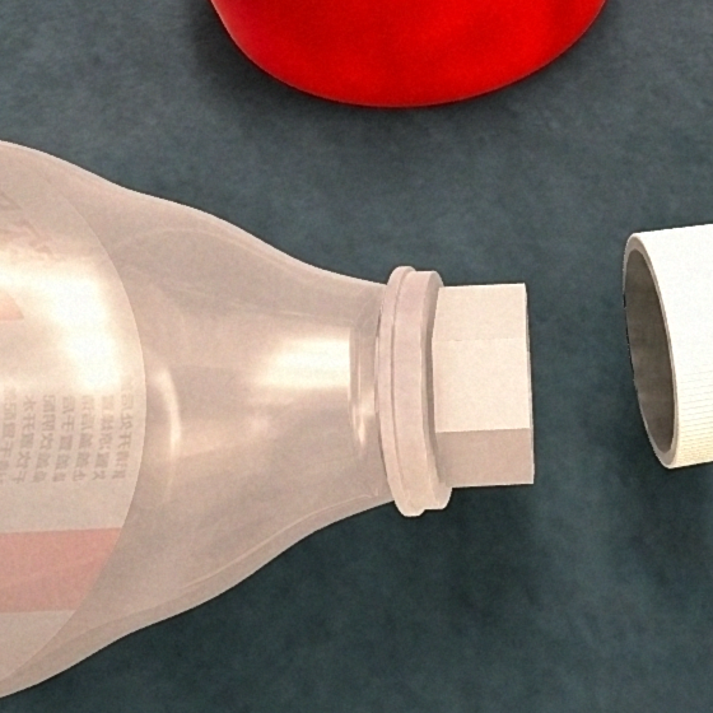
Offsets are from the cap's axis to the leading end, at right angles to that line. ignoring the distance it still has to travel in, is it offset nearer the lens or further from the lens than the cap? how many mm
nearer the lens, 3 mm

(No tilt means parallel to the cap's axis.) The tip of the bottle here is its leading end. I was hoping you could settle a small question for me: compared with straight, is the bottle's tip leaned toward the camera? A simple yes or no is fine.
Yes

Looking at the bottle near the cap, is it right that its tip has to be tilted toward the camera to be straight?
No

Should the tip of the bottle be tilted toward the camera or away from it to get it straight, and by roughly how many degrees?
Away from the camera, 2°

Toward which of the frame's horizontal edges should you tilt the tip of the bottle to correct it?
Toward the top edge

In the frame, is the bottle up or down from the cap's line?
It's down from the line in the frame.
